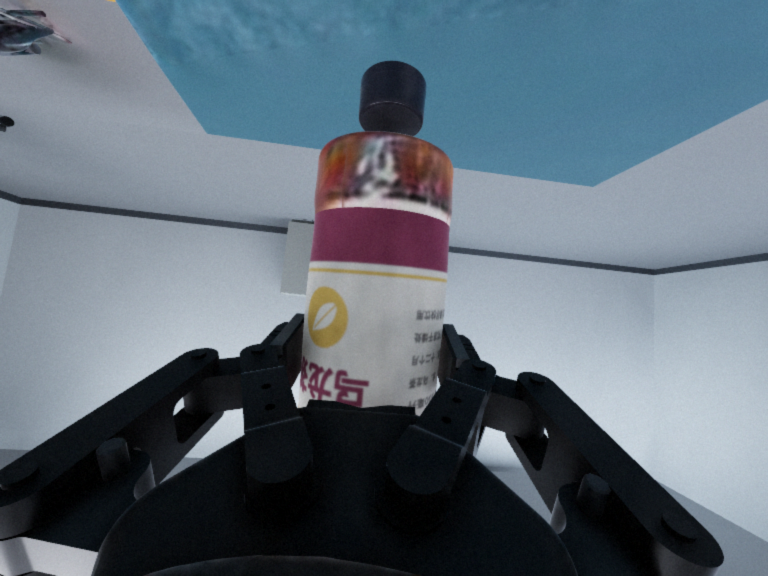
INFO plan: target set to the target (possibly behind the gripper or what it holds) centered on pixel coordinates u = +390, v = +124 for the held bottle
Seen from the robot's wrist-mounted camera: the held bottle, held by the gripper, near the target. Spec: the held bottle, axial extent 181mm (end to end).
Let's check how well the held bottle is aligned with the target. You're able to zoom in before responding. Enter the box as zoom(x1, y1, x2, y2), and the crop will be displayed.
zoom(160, 0, 570, 410)
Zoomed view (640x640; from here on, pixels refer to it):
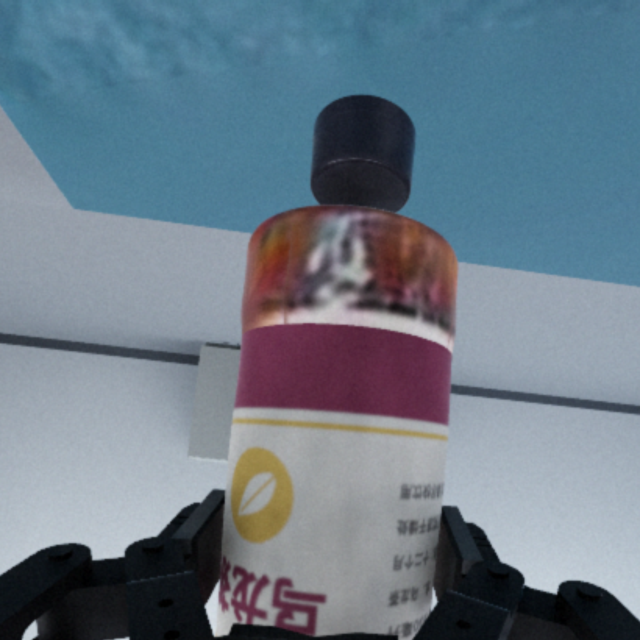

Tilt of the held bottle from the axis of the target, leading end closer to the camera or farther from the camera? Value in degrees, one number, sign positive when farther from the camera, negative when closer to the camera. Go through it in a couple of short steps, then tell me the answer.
If it were straight, the held bottle would be seen about 62° from end-on
It's seen about 68° from end-on
Its rear end leans 68 - 62 = 6° farther from the camera, so its leading end points closer to the camera
Answer: -6

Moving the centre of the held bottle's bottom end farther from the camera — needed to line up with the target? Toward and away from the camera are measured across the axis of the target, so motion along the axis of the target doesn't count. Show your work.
Leading end at (353, 249), target at (359, 194)
Gap along the axis ≈ 15.2 mm
Pushed straight on, it lands at (358, 202)
Its miss has a component of 8.4 px farther from the camera
Scale that way ≈ 2.06 px/mm
Offset = 8.4 / 2.06 = 4.1 mm
Answer: no
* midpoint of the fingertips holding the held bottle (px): (333, 525)
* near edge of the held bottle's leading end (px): (358, 199)
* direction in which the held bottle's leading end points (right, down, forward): [0.08, -1.00, -0.01]
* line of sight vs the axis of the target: 56°
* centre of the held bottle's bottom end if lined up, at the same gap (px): (355, 242)
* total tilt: 6°
